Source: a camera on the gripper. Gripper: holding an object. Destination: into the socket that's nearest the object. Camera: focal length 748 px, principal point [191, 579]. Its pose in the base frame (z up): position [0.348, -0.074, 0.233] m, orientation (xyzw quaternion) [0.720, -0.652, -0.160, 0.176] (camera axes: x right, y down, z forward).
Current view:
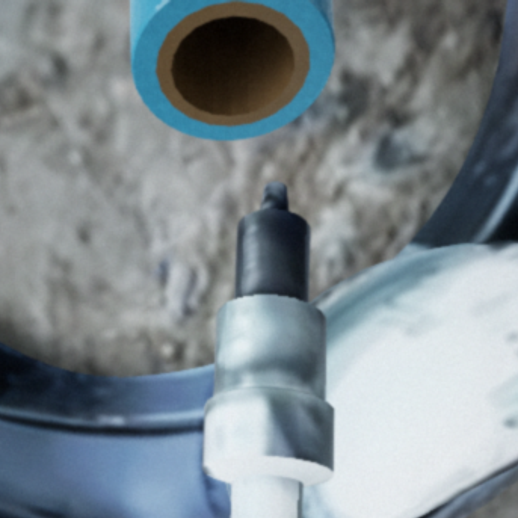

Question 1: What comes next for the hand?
Swing the object's back end 4° right, pivoting on its leading end. Shift the object 6.7 mm left and 5.9 mm farther from the camera. Then push it straight in.
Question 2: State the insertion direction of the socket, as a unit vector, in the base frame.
[0.81, 0.11, -0.57]
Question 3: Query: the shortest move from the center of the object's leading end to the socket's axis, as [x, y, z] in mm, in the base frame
[-4.5, 5.6, -5.3]
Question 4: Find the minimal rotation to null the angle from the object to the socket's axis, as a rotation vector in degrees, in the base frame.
[2, 2, 3]
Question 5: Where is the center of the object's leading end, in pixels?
[275, 188]
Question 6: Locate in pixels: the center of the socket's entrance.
[232, 69]
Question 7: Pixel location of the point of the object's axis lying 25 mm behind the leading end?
[271, 328]
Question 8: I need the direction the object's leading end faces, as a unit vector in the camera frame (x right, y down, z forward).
[0.03, -0.99, 0.10]
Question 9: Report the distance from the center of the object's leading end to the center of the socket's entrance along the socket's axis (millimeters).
28.5
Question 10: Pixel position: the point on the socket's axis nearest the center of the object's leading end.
[238, 213]
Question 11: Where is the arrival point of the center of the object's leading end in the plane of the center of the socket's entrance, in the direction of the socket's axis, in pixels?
[268, 39]
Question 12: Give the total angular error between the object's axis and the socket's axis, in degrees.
4
